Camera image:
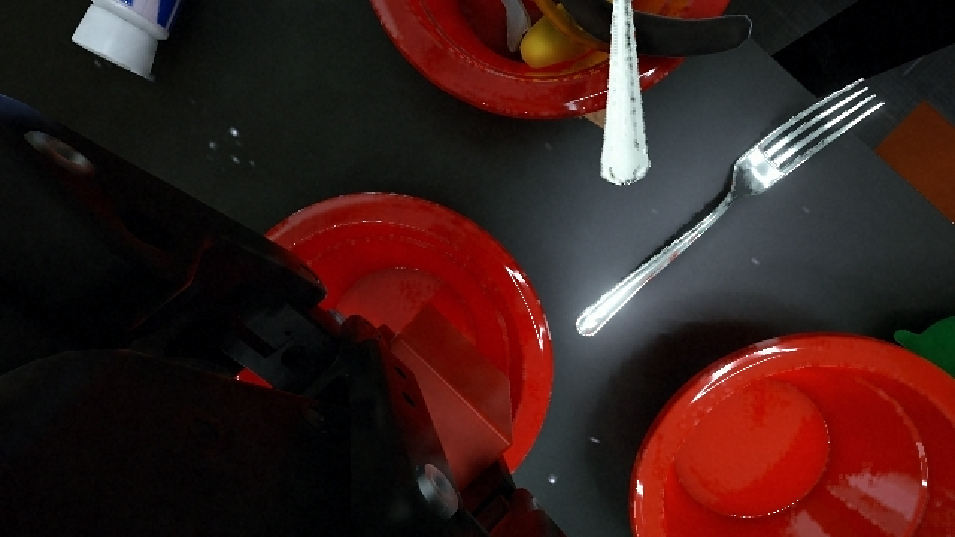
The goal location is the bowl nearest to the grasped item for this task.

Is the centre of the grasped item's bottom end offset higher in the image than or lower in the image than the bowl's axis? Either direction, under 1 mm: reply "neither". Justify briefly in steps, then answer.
Leading end at [432, 377], bowl at [377, 369]
Gap along the axis ≈ 31.0 mm
Pushed straight in, it lands at [443, 351]
Its miss has a component of 19.6 px toward the top of the picture
Scale that way ≈ 1.92 px/mm
Offset = 19.6 / 1.92 = 10.2 mm
Answer: Higher

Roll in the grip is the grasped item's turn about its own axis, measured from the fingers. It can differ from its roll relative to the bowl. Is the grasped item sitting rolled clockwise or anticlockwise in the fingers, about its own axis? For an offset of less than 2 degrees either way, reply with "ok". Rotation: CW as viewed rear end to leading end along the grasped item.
Anticlockwise

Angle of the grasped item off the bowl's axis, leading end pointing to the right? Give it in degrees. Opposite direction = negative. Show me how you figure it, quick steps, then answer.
Leading end at [432, 377]
10 mm back along its center line: [427, 387]
If it were straight, that would be at [427, 387]
The difference has a component of 0.0 px to the left
At about 2.55 px/mm, that's 0.0 / 2.55 = 0.0 mm
Its rear end leans asin(0.0 / 10) = 0° that way
Answer: 0
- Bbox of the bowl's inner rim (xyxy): [236, 222, 523, 503]
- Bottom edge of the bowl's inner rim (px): [381, 503]
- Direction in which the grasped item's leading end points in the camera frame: [0.06, -0.12, 0.99]
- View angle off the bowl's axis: 28 degrees
